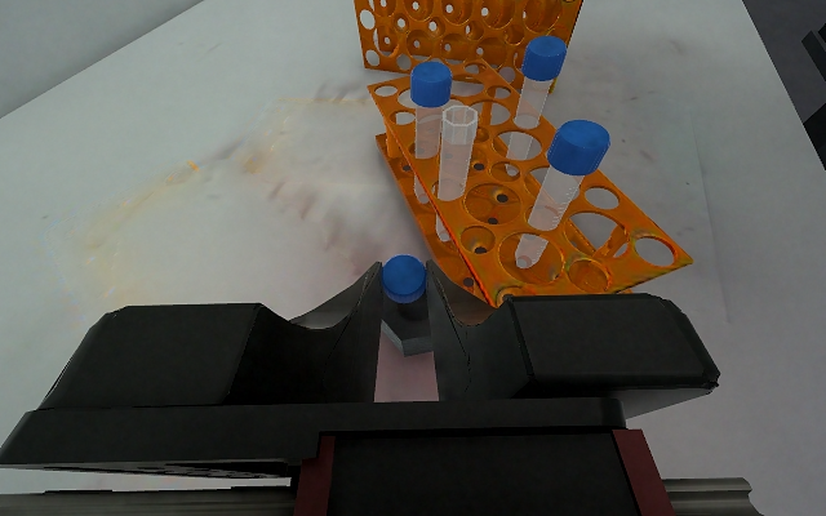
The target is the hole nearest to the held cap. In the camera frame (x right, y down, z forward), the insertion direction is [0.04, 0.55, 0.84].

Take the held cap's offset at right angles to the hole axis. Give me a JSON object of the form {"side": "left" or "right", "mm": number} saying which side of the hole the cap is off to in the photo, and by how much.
{"side": "left", "mm": 4.6}

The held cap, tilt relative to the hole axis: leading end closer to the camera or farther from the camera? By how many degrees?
farther, 13 deg

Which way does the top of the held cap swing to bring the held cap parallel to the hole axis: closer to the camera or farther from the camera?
farther
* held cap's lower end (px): (404, 281)
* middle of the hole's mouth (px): (415, 302)
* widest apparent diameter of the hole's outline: 40 px
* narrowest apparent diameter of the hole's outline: 36 px
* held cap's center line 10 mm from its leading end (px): (403, 275)
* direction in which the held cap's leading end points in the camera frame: [0.01, 0.34, 0.94]
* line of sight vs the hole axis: 25 deg
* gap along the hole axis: 25.2 mm
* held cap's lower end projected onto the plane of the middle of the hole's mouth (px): (407, 303)
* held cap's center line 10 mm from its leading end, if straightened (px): (403, 271)
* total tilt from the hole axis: 13 deg
